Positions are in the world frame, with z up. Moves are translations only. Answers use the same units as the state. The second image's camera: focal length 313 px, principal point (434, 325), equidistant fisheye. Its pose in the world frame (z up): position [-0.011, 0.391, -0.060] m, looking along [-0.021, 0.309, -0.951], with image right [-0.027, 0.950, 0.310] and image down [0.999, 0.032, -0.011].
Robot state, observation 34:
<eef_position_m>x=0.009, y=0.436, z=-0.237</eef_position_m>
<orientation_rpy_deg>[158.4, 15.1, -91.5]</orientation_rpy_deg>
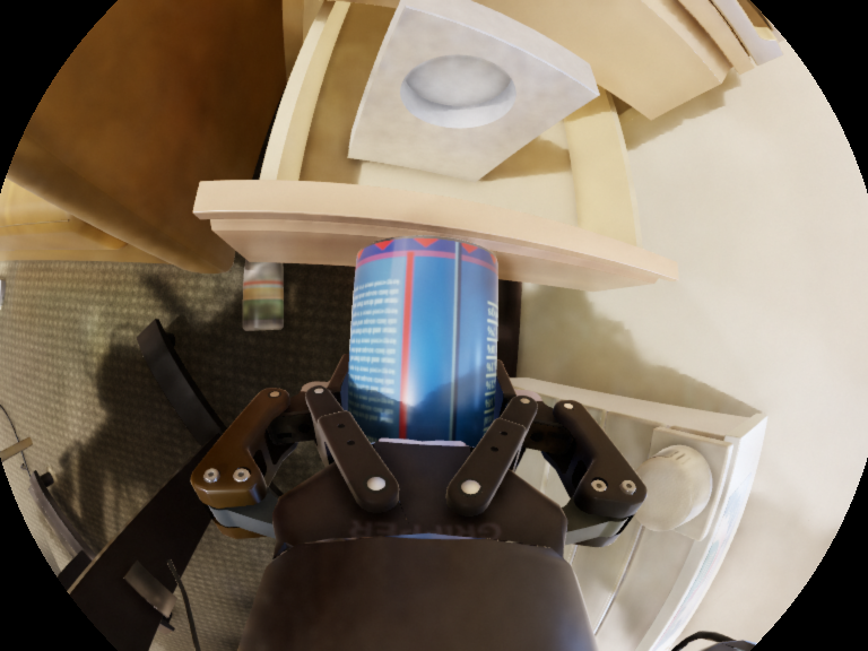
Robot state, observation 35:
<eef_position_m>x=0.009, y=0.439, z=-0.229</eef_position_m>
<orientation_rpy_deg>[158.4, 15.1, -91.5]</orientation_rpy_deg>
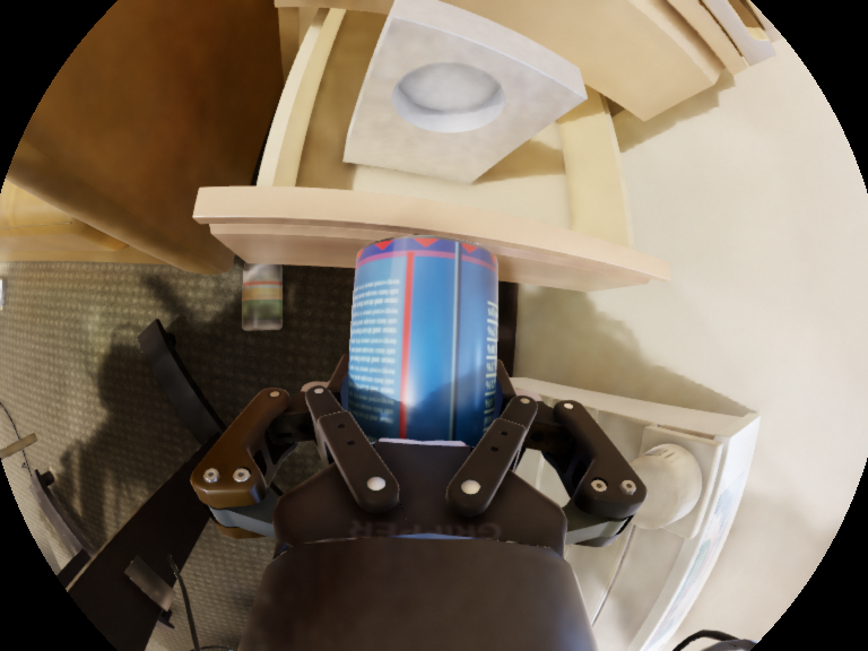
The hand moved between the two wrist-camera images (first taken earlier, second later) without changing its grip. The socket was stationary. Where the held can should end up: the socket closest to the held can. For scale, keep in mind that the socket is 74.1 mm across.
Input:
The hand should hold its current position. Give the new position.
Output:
x=0.009, y=0.439, z=-0.229
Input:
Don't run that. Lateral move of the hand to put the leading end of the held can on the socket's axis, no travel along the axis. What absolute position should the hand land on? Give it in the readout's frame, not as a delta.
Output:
x=0.009, y=0.450, z=-0.230
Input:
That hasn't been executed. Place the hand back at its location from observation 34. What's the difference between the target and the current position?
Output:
x=0.000, y=-0.003, z=-0.008
